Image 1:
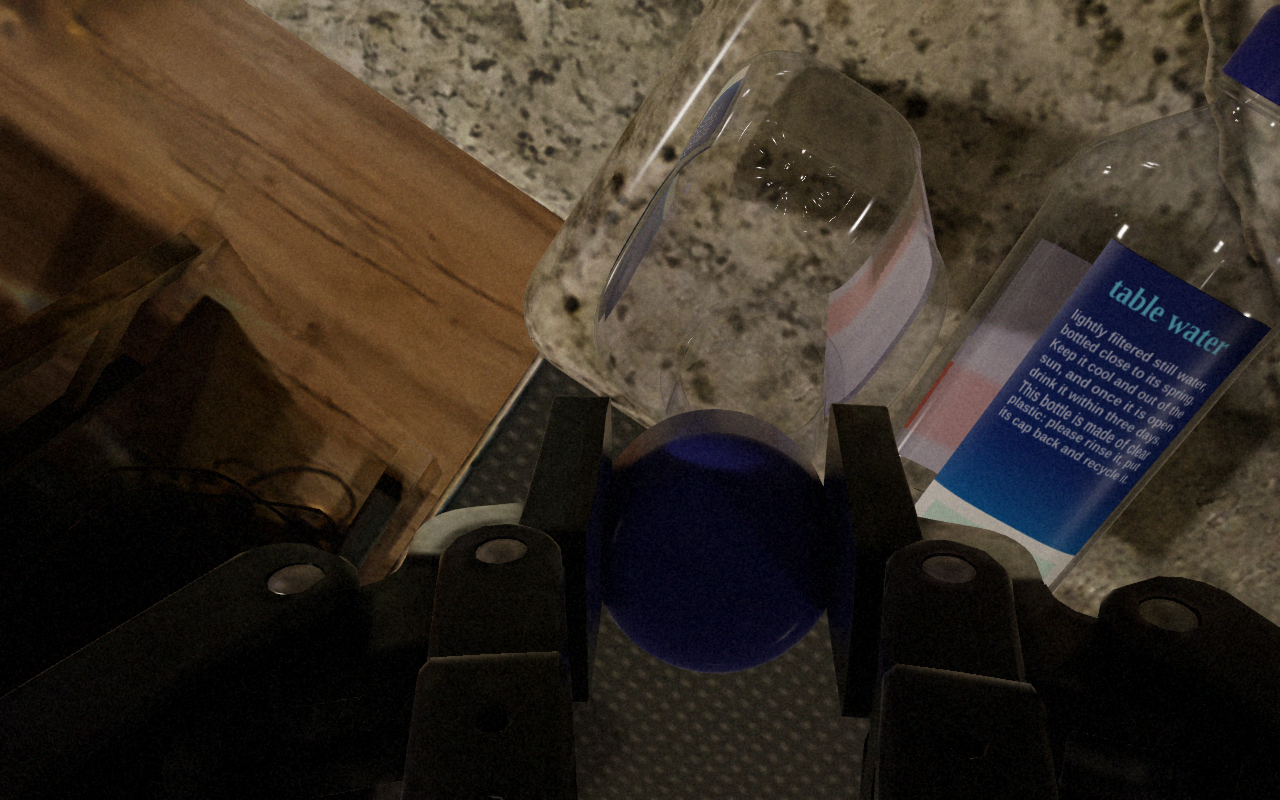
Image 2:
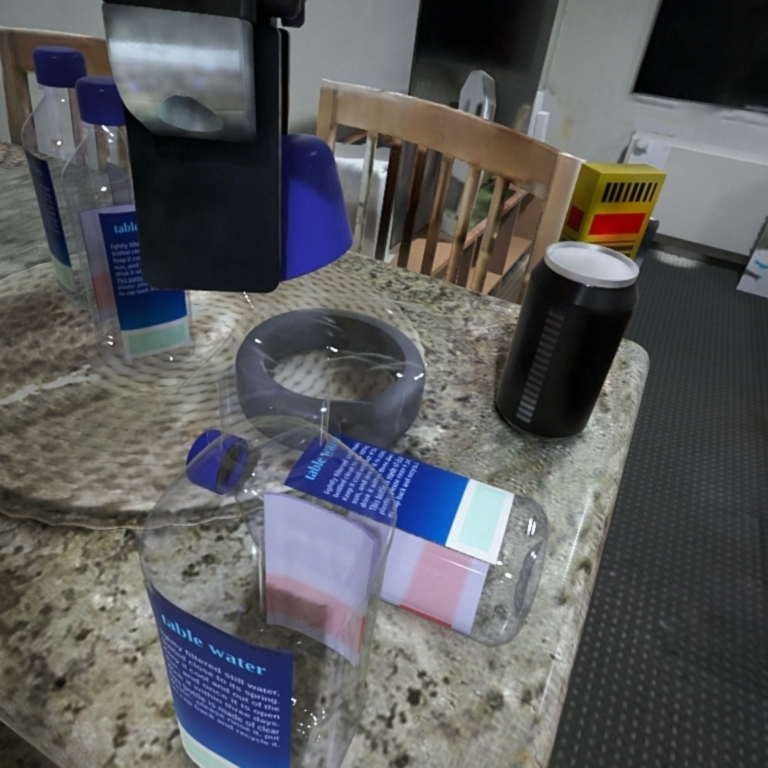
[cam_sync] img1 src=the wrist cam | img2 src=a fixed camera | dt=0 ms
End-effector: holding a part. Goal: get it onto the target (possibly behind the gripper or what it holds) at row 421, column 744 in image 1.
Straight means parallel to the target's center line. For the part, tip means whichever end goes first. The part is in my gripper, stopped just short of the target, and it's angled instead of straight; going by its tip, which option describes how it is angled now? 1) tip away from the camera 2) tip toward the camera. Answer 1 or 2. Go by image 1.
1
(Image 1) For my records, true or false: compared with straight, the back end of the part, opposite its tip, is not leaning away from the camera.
True
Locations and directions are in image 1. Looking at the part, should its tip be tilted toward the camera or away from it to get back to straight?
toward
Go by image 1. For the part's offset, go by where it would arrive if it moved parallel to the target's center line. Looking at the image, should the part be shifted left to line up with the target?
No
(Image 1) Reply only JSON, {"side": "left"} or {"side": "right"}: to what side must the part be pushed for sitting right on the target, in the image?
{"side": "right"}
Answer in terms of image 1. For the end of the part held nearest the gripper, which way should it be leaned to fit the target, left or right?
left
